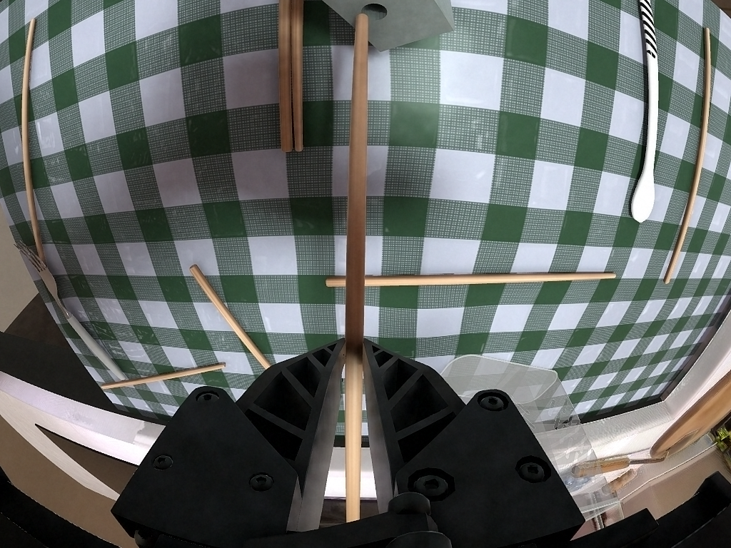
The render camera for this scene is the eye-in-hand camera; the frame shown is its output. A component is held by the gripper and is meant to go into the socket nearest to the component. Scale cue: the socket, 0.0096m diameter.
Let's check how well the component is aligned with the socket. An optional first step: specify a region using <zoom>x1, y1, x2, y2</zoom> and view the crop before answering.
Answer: <zoom>290, 0, 400, 110</zoom>
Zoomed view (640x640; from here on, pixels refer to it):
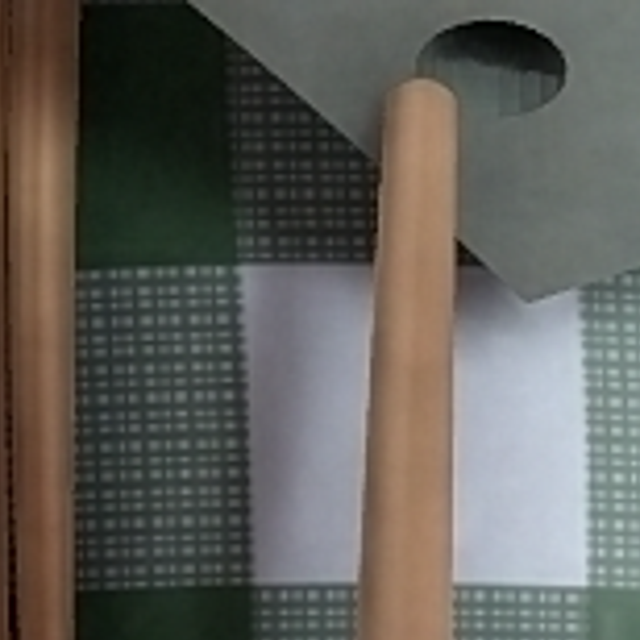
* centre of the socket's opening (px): (491, 70)
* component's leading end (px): (421, 89)
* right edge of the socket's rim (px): (567, 73)
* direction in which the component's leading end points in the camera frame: [0.02, -0.99, -0.16]
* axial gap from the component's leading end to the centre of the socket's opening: 0.23 cm
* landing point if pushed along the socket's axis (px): (422, 66)
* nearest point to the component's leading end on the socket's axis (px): (490, 93)
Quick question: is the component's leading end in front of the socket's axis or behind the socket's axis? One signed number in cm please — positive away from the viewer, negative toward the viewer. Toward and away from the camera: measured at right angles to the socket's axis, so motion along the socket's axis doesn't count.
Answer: -0.02
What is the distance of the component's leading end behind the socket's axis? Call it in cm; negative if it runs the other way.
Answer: -0.02
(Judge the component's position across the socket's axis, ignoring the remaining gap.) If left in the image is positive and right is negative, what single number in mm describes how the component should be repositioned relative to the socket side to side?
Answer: -4.3 mm
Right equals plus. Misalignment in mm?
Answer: -4.3 mm
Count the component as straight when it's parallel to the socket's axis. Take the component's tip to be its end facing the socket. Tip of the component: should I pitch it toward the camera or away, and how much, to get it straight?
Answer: Away, 9°
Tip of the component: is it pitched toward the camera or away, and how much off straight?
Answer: Toward, 9°
